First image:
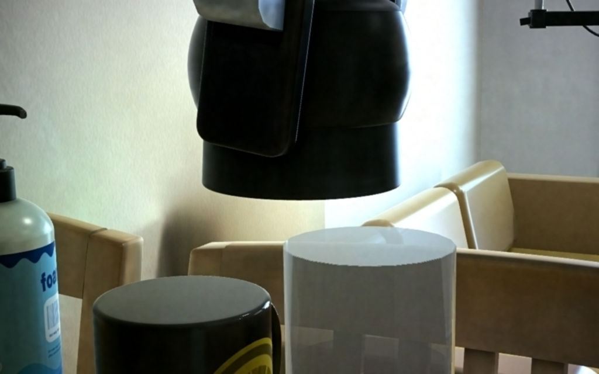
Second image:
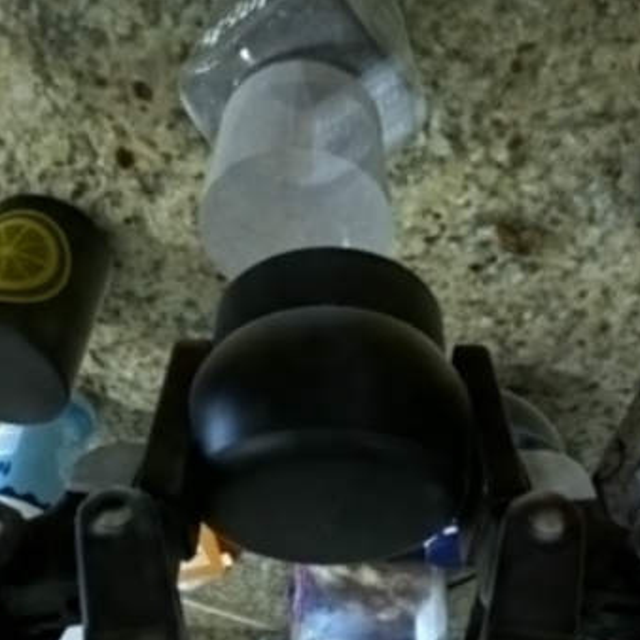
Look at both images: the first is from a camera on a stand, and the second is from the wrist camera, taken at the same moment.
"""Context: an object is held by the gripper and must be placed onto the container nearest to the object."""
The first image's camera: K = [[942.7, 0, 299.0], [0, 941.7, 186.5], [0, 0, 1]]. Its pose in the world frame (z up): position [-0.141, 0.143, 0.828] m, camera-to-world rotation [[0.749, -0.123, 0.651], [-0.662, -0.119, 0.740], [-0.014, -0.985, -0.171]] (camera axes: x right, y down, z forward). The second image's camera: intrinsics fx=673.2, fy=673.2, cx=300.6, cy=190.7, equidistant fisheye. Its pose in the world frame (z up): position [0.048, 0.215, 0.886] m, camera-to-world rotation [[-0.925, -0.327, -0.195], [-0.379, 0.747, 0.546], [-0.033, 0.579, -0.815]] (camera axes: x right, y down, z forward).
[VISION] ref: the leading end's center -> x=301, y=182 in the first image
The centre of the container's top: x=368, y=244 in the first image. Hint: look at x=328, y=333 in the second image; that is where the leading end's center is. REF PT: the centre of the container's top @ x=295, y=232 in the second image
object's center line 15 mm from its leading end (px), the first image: x=301, y=120
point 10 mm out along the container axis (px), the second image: x=293, y=263
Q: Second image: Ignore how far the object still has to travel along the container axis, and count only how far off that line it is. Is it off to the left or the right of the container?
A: right
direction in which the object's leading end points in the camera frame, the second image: [0.04, -0.57, 0.82]
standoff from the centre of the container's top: 15.5 mm
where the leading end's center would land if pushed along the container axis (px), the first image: x=302, y=245
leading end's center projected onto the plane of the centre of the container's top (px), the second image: x=328, y=282
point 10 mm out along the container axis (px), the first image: x=368, y=203
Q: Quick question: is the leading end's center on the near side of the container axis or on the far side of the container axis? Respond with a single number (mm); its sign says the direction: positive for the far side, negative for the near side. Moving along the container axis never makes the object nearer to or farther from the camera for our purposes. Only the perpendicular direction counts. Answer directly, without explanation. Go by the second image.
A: +14.3
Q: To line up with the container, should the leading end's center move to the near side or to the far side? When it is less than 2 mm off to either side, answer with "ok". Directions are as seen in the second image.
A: near side
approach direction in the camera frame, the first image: [0.01, 0.99, 0.17]
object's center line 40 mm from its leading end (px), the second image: x=325, y=504
